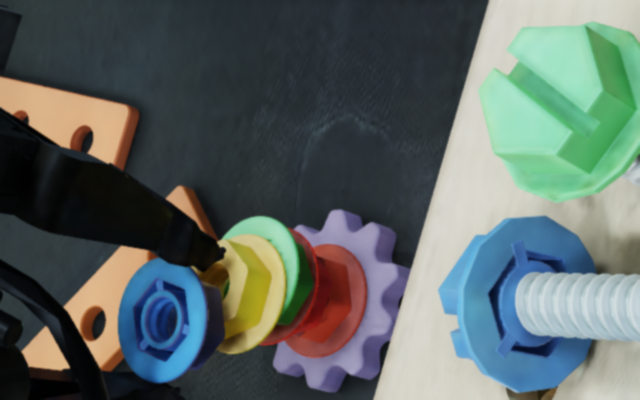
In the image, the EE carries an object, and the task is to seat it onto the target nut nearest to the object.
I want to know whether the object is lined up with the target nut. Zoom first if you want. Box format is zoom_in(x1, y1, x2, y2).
zoom_in(110, 160, 350, 400)
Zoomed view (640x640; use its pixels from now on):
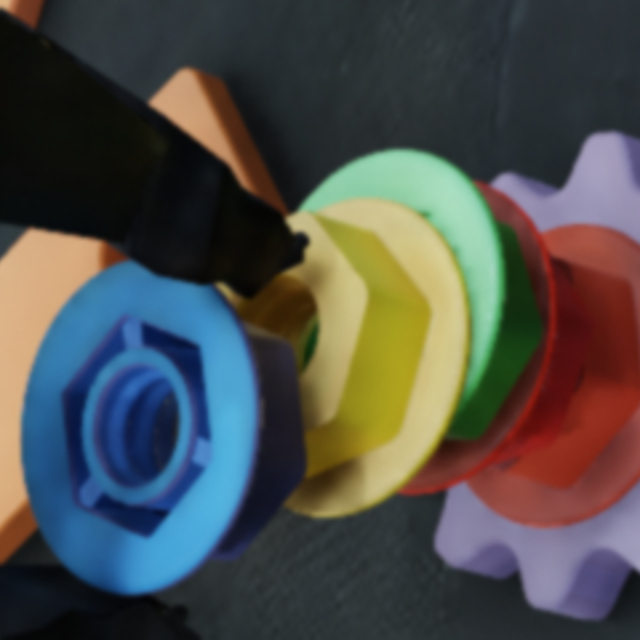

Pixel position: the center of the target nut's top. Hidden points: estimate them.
(272, 334)

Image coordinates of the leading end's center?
(220, 433)

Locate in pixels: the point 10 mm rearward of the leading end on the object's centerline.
(151, 427)

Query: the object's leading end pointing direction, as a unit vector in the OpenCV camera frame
[0.66, 0.12, 0.74]

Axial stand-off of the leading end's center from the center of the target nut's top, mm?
1.5 mm

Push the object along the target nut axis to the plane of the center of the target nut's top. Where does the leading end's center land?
(229, 436)

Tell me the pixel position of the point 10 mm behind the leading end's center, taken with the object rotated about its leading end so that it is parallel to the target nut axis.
(153, 415)

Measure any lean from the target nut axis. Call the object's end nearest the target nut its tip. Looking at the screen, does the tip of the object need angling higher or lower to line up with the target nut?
Lower

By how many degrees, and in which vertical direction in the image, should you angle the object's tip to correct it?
6.8° down

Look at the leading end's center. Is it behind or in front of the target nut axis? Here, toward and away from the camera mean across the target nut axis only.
Behind

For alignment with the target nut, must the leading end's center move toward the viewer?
Yes
